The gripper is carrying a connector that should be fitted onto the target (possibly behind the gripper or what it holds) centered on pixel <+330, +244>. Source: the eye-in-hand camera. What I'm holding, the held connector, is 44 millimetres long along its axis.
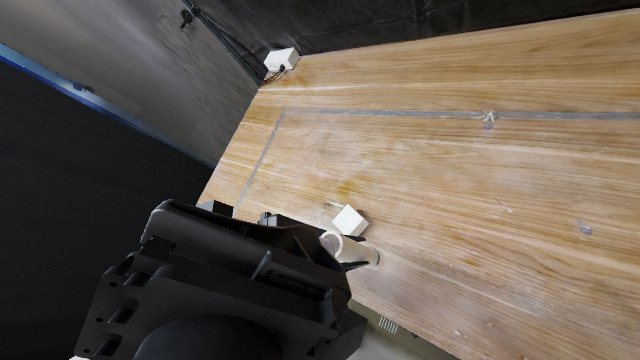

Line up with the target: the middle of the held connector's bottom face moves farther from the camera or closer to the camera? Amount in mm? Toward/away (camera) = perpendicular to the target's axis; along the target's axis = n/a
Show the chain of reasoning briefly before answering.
Leading end at (323, 257), target at (330, 244)
Gap along the axis ≈ 10.3 mm
Pushed straight on, it lands at (328, 258)
Its miss has a component of 1.2 px closer to the camera
Scale that way ≈ 0.94 px/mm
Offset = 1.2 / 0.94 = 1.3 mm
=> 1.3 mm farther

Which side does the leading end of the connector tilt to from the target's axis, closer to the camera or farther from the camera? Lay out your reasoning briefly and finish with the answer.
Leading end at (323, 257)
10 mm back along its center line: (314, 255)
If it were straight, that would be at (318, 256)
The difference has a component of 4.4 px farther from the camera
At about 1.0 px/mm, that's 4.4 / 1.0 = 4.4 mm
Its tail end leans asin(4.4 / 10) = 26° that way, so its leading end points closer to the camera
=> closer
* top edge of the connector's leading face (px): (327, 238)
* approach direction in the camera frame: [0.44, 0.38, 0.81]
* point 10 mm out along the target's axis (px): (325, 243)
